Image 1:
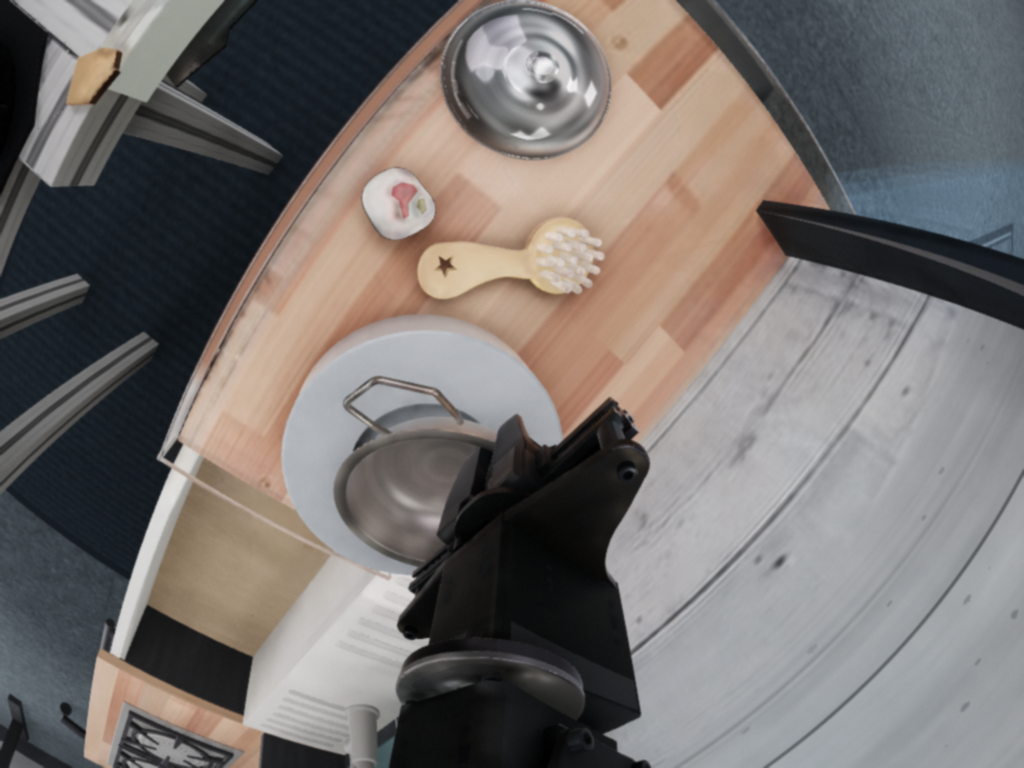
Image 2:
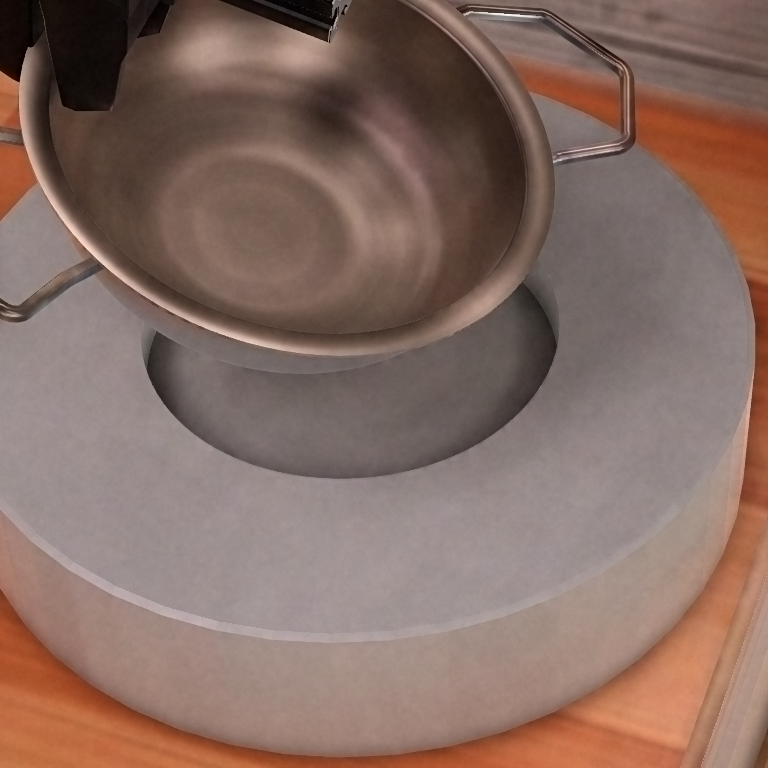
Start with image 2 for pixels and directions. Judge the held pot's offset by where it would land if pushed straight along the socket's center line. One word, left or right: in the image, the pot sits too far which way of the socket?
left
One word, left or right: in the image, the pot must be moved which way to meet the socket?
right
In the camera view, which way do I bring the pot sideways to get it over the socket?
To the right
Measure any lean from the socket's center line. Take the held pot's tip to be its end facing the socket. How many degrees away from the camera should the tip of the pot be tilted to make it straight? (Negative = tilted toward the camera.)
-9°
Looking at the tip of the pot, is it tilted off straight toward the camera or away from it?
Away
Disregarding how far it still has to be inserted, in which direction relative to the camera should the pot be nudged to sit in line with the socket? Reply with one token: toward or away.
toward
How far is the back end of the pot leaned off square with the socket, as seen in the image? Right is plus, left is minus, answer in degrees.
16°
